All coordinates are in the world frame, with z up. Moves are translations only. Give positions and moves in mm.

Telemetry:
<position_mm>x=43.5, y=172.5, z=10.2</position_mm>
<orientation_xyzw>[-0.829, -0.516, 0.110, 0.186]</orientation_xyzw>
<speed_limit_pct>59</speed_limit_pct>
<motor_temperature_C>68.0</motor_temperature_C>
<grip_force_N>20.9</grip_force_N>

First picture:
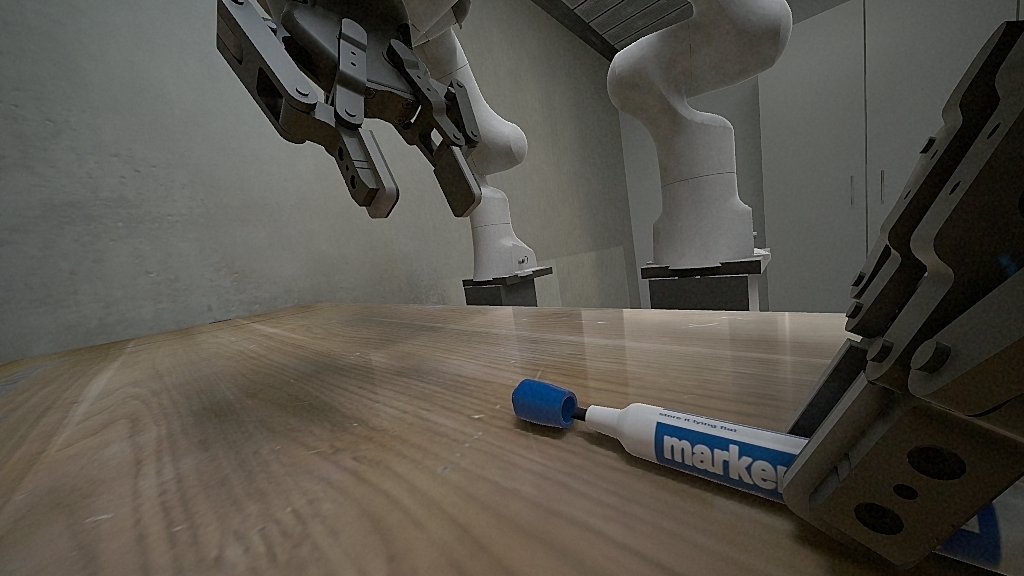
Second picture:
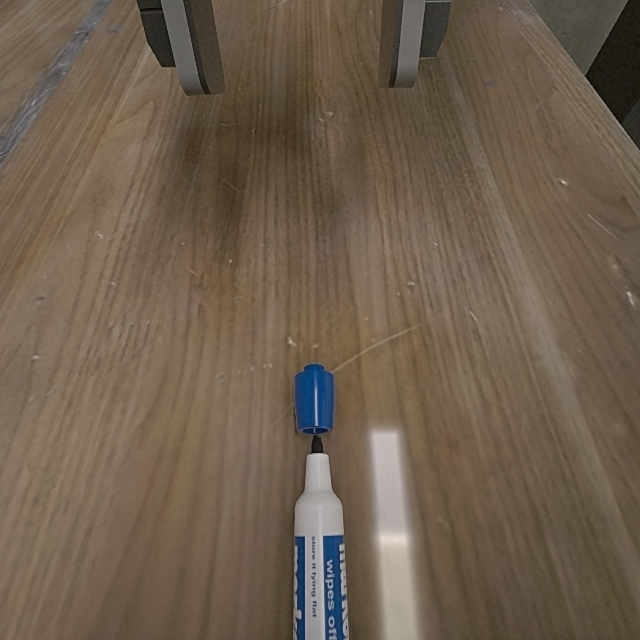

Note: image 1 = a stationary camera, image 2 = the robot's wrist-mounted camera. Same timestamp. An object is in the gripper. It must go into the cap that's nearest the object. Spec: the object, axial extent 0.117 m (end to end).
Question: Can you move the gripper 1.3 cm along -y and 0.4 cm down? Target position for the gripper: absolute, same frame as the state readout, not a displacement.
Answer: x=43.5, y=159.5, z=6.2
